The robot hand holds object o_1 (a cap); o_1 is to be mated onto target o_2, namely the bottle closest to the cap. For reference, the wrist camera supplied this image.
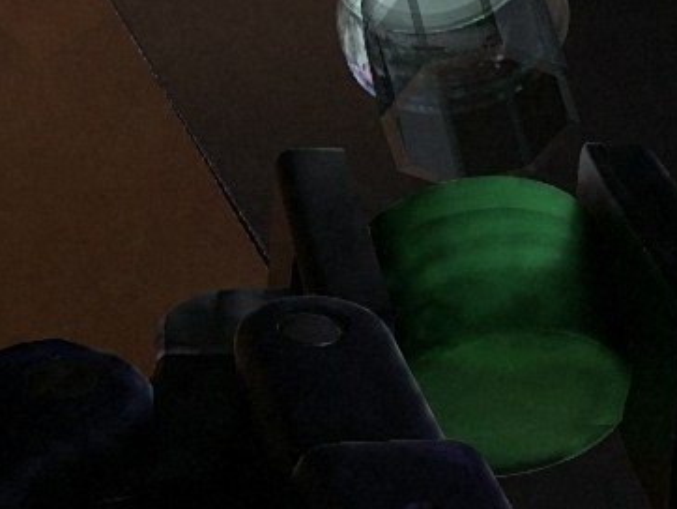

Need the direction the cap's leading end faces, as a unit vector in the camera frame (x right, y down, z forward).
[-0.04, -0.69, 0.72]
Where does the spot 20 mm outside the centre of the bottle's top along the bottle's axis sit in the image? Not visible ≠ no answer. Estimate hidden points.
(522, 268)
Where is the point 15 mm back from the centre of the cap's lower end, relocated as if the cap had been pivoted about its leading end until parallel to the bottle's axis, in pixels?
(503, 380)
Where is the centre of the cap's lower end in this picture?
(472, 254)
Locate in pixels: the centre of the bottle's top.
(481, 119)
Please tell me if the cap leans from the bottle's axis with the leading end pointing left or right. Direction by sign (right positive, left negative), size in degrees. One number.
3
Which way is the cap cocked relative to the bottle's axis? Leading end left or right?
right
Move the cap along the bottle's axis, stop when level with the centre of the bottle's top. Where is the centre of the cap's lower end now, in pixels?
(445, 146)
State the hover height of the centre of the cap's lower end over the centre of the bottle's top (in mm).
14.9 mm
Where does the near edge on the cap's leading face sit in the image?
(449, 174)
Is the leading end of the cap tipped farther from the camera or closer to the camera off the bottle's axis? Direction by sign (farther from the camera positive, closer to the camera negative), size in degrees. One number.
-3
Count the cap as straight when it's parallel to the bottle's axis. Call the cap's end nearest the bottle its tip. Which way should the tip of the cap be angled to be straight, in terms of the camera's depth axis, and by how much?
Away from the camera, 3°
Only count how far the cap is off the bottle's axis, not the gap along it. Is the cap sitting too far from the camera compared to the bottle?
Yes
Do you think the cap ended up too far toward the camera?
No
